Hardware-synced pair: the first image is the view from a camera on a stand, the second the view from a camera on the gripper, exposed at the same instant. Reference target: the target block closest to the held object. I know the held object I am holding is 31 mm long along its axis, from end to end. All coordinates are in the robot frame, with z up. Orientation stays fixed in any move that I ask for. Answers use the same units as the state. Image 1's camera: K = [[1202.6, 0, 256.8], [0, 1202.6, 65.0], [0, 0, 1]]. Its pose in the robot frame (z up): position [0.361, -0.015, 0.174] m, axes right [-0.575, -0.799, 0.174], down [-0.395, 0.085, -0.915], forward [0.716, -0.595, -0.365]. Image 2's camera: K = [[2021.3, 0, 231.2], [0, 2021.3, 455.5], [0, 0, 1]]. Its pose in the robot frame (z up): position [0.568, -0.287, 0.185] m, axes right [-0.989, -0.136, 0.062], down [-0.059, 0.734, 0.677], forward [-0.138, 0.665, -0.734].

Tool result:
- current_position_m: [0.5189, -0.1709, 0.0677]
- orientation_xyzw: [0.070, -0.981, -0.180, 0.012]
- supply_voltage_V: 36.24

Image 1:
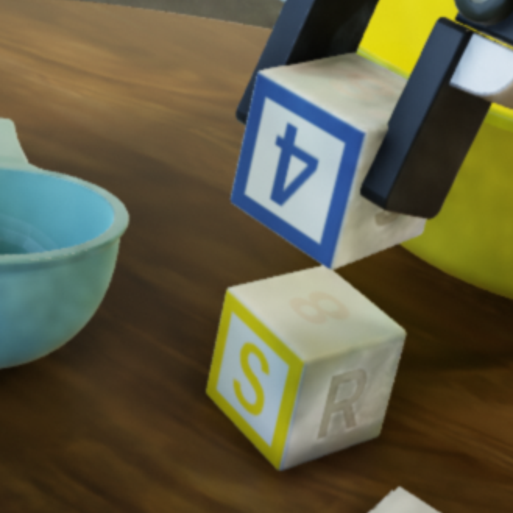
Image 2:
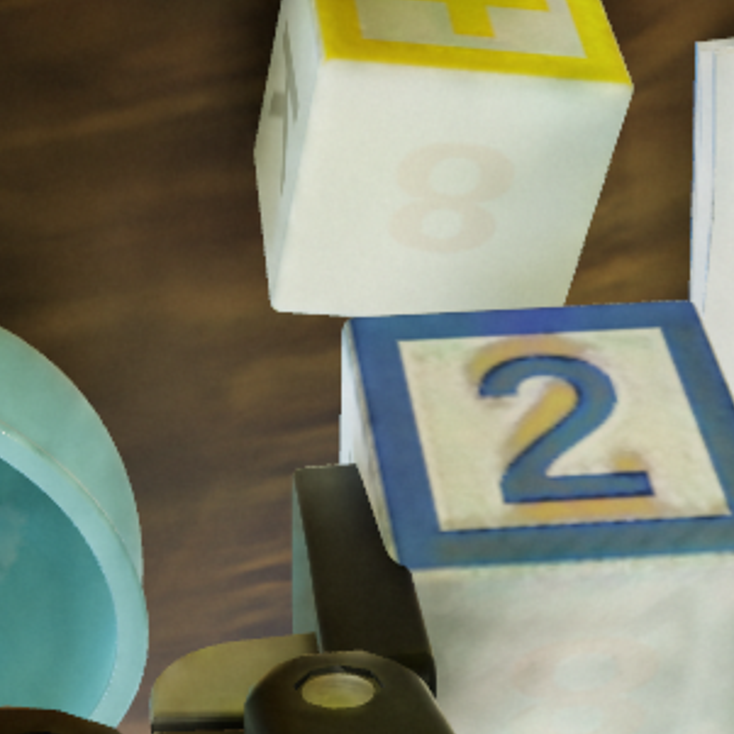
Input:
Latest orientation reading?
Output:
[0.070, -0.981, -0.180, 0.012]

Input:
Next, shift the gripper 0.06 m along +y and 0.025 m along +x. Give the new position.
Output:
[0.5439, -0.1109, 0.0677]
